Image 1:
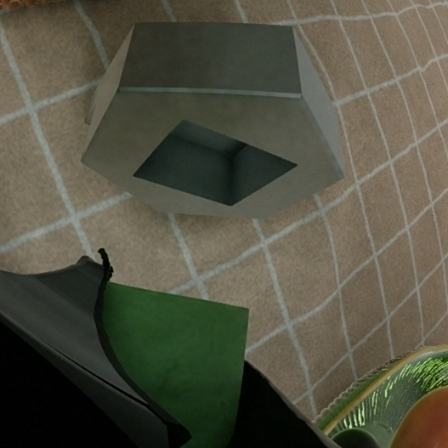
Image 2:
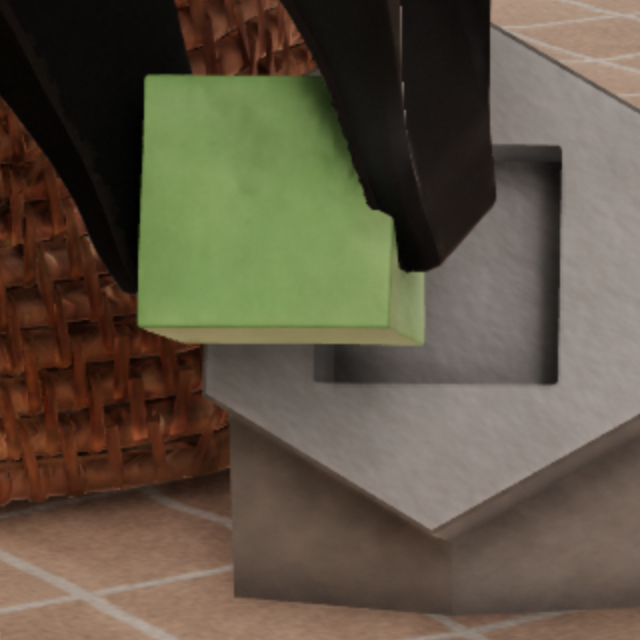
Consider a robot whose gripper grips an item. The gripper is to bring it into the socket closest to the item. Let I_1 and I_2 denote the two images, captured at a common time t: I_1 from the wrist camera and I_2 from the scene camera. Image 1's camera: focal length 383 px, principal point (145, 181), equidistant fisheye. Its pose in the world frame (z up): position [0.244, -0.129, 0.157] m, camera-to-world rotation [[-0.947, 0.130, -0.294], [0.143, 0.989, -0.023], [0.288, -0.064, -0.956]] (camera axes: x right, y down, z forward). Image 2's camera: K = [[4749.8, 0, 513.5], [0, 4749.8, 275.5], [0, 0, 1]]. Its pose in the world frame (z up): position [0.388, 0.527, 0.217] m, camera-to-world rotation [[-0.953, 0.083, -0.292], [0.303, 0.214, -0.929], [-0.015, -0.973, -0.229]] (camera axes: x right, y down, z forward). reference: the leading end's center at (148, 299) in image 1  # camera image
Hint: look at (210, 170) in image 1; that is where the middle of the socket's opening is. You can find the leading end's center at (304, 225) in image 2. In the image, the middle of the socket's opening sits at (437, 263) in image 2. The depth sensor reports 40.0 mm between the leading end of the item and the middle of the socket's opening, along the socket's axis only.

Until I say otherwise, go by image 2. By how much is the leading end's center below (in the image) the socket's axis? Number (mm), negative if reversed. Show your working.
Leading end at (304, 225), socket at (437, 263)
Gap along the axis ≈ 40.0 mm
Pushed straight in, it lands at (346, 254)
Its miss has a component of 9.9 px toward the top of the picture
Scale that way ≈ 6.69 px/mm
Offset = 9.9 / 6.69 = 1.5 mm
Answer: -1.5

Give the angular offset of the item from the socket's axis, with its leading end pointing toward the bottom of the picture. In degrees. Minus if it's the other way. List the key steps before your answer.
Leading end at (304, 225)
30 mm back along its center line: (270, 202)
If it were straight, that would be at (270, 201)
The difference has a component of 0.9 px toward the bottom of the picture
At about 7.4 px/mm, that's 0.9 / 7.4 = 0.1 mm
Its back end leans asin(0.1 / 30) = 0° that way
Answer: 0
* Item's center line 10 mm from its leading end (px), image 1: (142, 340)
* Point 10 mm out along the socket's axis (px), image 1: (208, 201)
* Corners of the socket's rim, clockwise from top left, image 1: (181, 118), (299, 164), (230, 206), (132, 175)
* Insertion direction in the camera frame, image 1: [0.15, -0.88, 0.44]
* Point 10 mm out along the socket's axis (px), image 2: (428, 256)
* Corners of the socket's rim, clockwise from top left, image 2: (318, 142), (562, 144), (557, 385), (312, 382)
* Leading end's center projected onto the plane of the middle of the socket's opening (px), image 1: (170, 154)

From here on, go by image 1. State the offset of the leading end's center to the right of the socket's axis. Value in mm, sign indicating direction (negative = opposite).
-12.0

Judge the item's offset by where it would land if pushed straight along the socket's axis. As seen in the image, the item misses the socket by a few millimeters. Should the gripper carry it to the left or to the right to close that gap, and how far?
To the right, 12.0 mm
